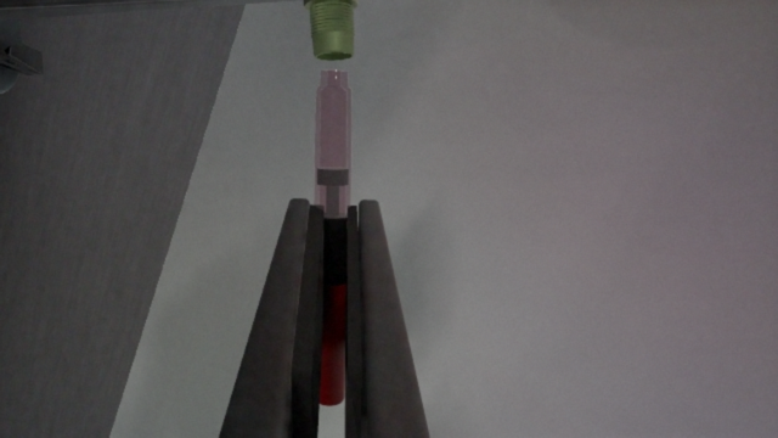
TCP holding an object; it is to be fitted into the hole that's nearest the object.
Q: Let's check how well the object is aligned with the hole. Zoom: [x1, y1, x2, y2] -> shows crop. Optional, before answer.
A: [160, 20, 410, 270]
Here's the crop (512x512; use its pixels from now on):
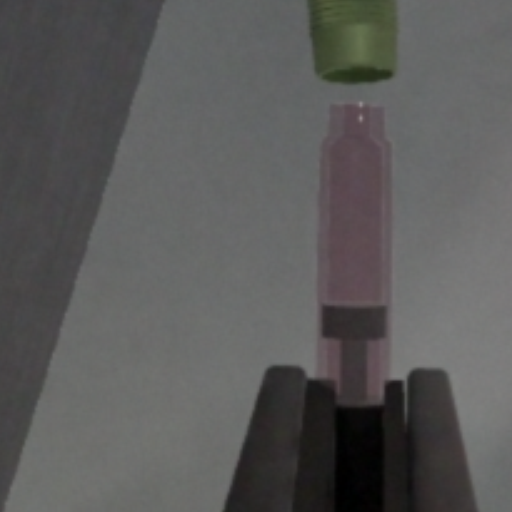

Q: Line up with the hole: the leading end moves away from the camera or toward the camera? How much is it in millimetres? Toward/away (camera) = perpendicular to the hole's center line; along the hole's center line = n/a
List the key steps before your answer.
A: Leading end at [357, 104], hole at [357, 75]
Gap along the axis ≈ 3.4 mm
Pushed straight in, it lands at [355, 69]
Its miss has a component of 6.7 px toward the camera
Scale that way ≈ 2.21 px/mm
Offset = 6.7 / 2.21 = 3.0 mm
Final answer: away, 3.0 mm

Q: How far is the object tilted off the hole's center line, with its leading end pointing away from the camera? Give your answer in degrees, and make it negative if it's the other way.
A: -8

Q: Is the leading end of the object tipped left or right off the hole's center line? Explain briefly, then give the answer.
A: Leading end at [357, 104]
30 mm back along its center line: [353, 404]
If it were straight, that would be at [375, 407]
The difference has a component of 22.0 px left
At about 9.98 px/mm, that's 22.0 / 9.98 = 2.2 mm
Its back end leans asin(2.2 / 30) = 4° that way, so its leading end points right
Final answer: right

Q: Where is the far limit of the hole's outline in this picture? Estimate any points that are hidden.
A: [357, 83]

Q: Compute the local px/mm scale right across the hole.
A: 10.0

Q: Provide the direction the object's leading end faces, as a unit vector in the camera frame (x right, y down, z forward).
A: [0.03, -0.98, -0.17]

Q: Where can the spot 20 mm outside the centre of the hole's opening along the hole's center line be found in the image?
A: [368, 274]
